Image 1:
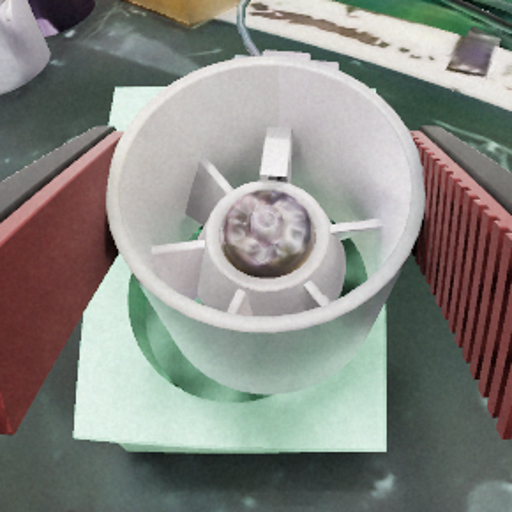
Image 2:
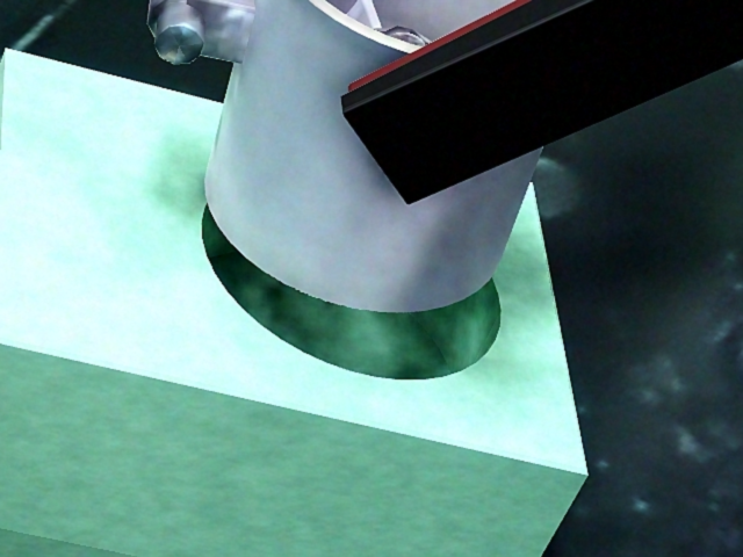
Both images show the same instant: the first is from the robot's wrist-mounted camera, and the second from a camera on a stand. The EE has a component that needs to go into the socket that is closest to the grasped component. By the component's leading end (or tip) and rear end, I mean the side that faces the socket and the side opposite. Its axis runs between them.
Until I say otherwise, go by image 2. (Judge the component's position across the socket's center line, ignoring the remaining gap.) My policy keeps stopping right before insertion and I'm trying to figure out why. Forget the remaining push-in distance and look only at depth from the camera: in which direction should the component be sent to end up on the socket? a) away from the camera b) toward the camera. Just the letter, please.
b

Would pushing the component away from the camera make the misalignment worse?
Yes

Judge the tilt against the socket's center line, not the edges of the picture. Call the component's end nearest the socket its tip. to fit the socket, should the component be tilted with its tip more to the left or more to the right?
left

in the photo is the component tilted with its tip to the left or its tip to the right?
right

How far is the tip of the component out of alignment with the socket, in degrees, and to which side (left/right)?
6 degrees, right

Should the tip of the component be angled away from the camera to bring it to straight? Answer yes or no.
no

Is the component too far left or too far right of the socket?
left

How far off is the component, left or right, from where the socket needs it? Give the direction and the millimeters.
4.0 mm left
